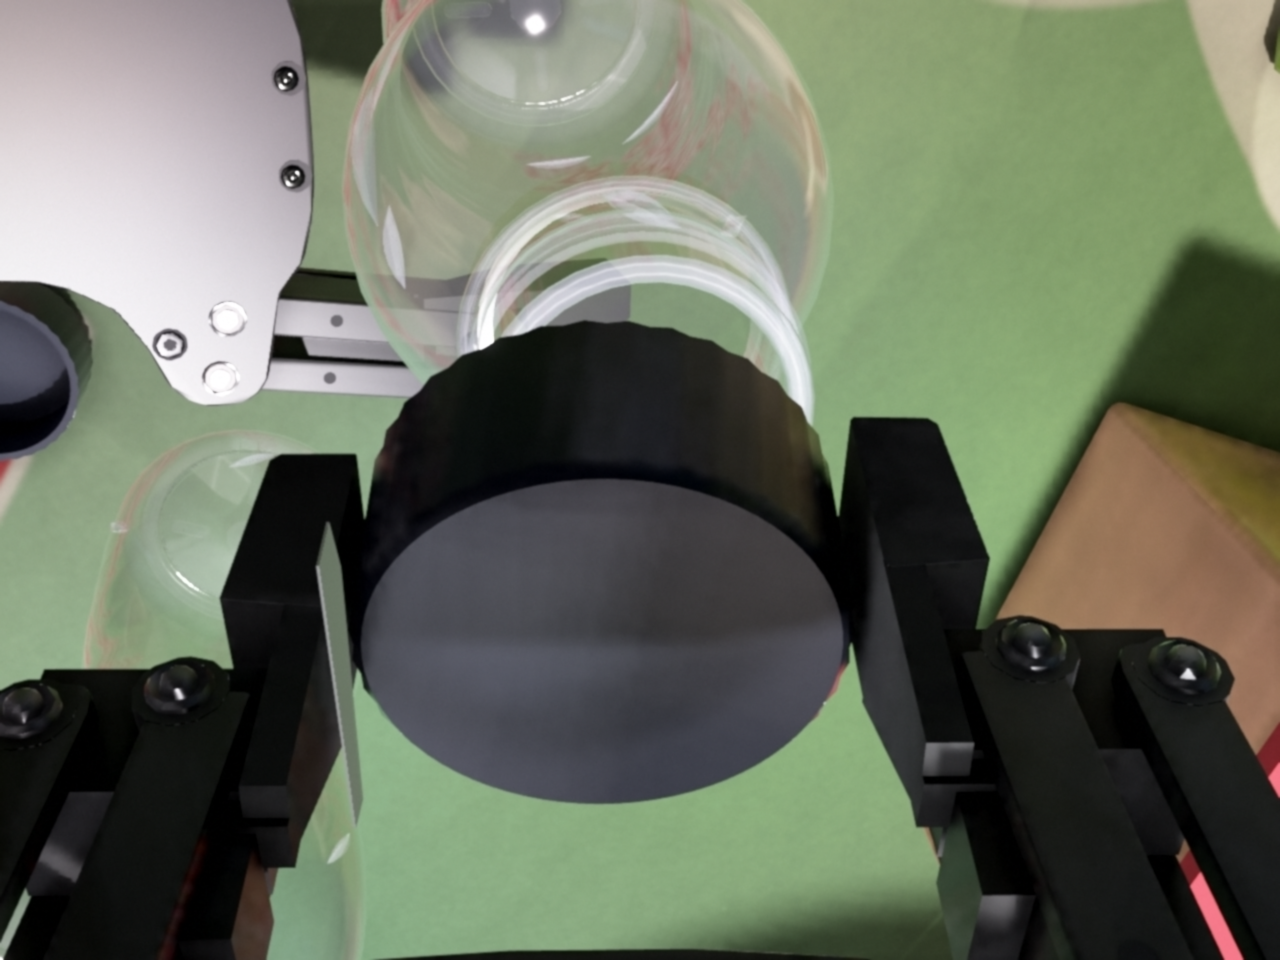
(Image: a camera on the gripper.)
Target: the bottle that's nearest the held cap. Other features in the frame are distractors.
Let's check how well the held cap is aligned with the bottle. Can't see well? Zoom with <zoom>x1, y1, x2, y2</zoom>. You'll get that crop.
<zoom>150, 100, 870, 820</zoom>
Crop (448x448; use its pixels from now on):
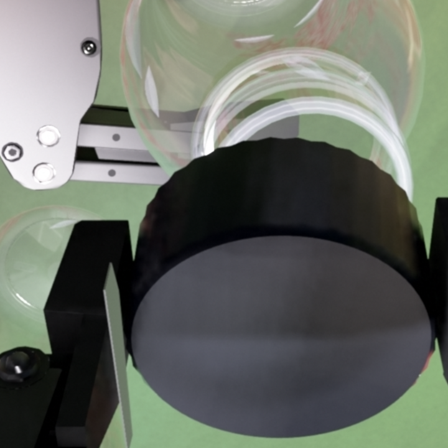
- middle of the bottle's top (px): (310, 200)
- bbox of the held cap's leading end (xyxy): [137, 137, 422, 348]
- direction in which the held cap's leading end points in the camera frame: [-0.02, -0.66, 0.75]
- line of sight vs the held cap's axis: 42°
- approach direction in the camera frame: [-0.12, -0.47, 0.87]
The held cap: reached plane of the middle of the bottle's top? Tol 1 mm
no
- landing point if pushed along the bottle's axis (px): (270, 202)
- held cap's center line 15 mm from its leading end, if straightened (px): (293, 310)
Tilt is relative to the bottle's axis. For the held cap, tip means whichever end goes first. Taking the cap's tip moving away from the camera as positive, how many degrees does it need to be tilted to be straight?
12°
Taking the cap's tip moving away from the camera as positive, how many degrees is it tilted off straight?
-12°
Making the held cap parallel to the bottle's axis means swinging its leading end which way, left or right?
left
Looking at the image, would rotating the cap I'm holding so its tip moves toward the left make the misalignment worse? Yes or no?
No
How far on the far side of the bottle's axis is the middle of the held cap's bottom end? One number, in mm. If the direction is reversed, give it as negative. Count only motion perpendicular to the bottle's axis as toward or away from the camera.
-1.4
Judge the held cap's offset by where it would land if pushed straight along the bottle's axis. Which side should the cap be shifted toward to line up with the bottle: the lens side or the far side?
the far side
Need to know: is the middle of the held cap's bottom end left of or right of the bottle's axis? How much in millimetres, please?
left, 6.2 mm
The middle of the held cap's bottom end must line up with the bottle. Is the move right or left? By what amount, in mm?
right, 6.2 mm
